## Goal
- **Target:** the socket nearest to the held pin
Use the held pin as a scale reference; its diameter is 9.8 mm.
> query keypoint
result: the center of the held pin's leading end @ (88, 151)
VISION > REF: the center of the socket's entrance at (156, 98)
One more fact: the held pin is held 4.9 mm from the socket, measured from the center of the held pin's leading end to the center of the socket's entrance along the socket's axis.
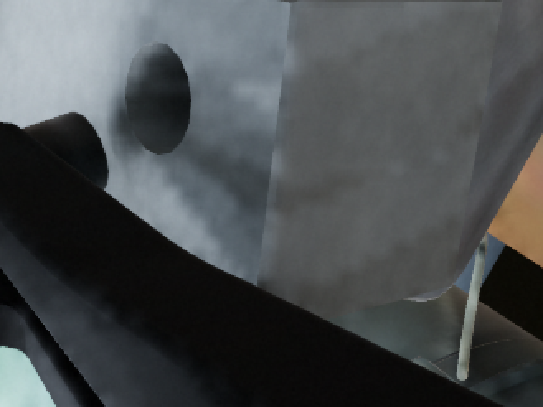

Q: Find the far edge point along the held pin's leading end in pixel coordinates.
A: (71, 151)
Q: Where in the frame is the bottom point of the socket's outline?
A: (161, 155)
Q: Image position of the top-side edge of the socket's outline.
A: (151, 41)
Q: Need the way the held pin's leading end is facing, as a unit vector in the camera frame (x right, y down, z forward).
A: [0.86, -0.28, 0.43]
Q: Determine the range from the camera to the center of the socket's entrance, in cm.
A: 9.3 cm
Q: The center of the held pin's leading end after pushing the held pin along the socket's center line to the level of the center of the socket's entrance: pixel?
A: (125, 147)
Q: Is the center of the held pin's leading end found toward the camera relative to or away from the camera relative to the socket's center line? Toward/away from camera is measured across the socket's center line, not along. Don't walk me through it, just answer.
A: away
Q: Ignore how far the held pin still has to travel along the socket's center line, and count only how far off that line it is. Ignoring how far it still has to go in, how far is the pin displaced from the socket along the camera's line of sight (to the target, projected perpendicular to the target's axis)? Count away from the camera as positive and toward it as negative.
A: +7.2 mm
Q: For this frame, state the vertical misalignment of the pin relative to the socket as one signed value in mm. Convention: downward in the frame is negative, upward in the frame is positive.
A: -5.3 mm
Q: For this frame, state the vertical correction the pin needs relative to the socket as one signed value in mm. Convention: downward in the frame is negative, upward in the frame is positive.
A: +5.3 mm
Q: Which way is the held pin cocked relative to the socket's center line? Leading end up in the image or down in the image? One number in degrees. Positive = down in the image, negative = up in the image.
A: -13
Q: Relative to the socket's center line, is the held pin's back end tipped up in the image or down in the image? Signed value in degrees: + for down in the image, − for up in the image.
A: 13
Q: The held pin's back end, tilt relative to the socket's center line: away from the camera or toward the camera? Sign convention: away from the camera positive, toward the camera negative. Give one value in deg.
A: 6
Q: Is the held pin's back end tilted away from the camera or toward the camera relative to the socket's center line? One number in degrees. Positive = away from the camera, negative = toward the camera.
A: 6
